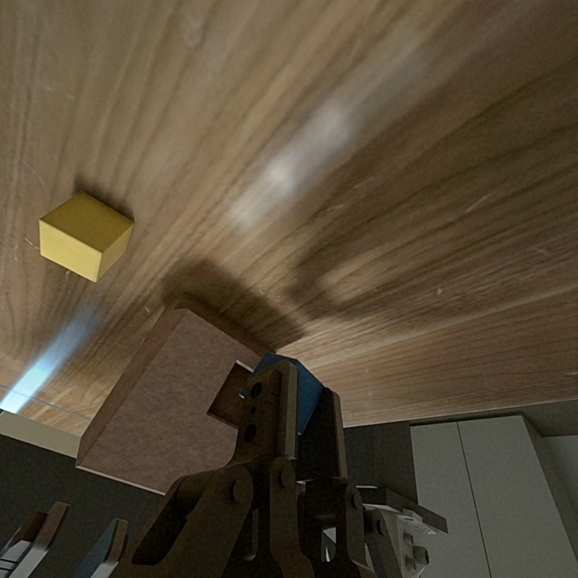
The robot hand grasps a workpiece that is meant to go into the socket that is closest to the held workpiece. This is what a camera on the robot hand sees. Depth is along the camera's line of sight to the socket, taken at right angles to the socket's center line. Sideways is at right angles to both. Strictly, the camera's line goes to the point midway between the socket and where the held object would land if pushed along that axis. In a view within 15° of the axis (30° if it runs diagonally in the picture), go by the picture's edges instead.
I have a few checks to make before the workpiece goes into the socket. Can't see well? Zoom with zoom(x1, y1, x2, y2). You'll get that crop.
zoom(150, 280, 360, 490)
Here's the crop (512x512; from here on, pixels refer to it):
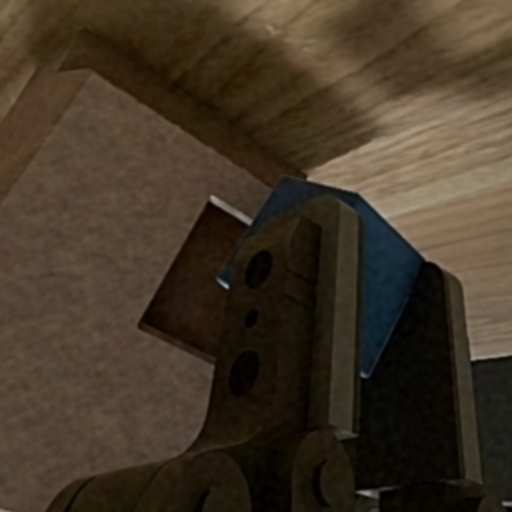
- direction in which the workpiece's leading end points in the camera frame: [-0.64, 0.03, 0.77]
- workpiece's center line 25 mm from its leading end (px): [363, 285]
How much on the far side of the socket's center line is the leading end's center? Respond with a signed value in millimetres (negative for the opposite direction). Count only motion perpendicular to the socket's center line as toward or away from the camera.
5.6
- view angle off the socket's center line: 28 deg
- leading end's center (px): [286, 255]
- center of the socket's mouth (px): [229, 288]
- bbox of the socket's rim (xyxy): [135, 194, 309, 381]
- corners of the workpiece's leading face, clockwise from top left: [282, 173], [349, 234], [291, 336], [214, 278]
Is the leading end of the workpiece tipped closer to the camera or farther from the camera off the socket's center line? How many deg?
closer, 7 deg
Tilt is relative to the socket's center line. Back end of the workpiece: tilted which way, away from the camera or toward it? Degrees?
Away from the camera, 7°
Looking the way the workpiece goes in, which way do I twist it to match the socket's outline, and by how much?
Counterclockwise, 6°
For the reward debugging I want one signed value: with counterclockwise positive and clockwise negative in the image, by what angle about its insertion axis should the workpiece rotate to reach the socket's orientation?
6°
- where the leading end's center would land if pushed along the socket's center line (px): [271, 248]
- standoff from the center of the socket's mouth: 7.4 mm
